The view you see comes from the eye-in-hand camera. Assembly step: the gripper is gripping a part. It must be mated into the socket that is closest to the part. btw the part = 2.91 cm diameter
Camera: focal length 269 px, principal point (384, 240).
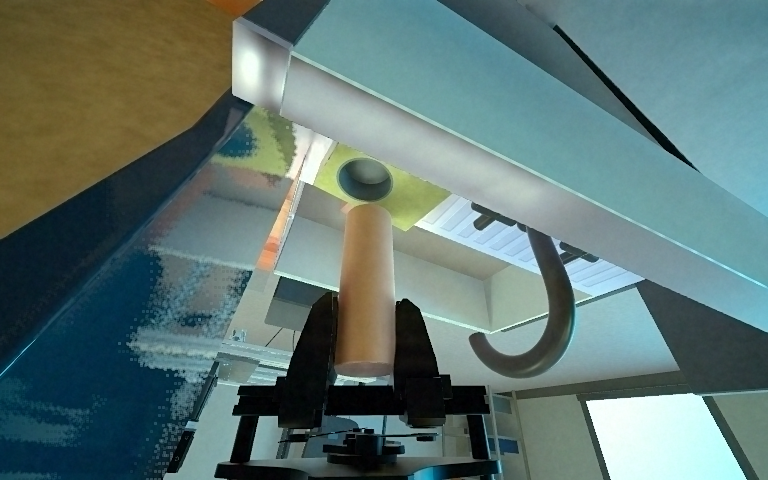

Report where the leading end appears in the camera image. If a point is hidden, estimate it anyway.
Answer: (368, 220)
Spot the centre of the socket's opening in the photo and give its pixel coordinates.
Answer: (364, 181)
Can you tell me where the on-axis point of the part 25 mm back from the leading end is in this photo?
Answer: (368, 251)
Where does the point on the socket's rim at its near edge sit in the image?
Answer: (368, 160)
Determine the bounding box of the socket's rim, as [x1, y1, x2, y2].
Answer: [338, 159, 391, 200]
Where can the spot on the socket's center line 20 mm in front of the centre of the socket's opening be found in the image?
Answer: (360, 204)
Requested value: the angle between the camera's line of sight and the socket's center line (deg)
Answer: 42
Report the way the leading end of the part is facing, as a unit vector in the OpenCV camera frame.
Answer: [-0.02, -0.79, 0.62]
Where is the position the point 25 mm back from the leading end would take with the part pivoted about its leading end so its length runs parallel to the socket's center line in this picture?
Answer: (363, 252)
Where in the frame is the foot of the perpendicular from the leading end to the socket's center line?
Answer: (361, 199)
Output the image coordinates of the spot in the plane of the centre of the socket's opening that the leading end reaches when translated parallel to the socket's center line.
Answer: (371, 203)
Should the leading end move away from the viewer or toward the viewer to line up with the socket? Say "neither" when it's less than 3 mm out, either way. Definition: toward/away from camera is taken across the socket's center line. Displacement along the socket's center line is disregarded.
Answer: toward
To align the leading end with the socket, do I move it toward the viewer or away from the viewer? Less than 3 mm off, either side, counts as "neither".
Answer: toward
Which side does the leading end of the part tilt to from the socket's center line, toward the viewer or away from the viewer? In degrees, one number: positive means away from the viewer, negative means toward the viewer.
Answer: +2
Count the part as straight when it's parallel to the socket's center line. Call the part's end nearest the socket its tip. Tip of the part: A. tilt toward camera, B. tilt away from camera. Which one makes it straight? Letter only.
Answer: A
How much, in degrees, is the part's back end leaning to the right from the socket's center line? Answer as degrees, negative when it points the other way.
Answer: +6
